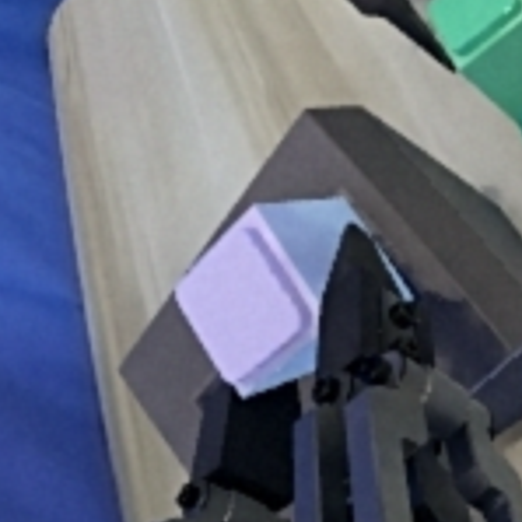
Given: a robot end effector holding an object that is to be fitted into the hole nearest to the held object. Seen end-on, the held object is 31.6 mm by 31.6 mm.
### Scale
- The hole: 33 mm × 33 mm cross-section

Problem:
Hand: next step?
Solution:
Swing the object's tail end 3.1° toward the bottom of the picture and 4.2° further from the camera, pivoting on its leading end. Turn it 5.1° anticlockwise, as seen from its tail end. Shift the object 2.3 mm toward the bottom of the picture and 0.9 mm further from the camera. Then push it straight in.

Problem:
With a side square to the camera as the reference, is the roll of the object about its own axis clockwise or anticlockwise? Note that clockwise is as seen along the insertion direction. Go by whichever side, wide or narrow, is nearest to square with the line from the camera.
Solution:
anticlockwise
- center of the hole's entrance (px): (345, 289)
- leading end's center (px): (337, 282)
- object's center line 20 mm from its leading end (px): (293, 293)
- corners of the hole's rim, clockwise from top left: (342, 200), (424, 298), (348, 373), (276, 281)
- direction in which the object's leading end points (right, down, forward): [0.61, -0.10, 0.79]
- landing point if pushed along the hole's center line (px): (345, 280)
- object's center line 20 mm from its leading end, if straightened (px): (290, 299)
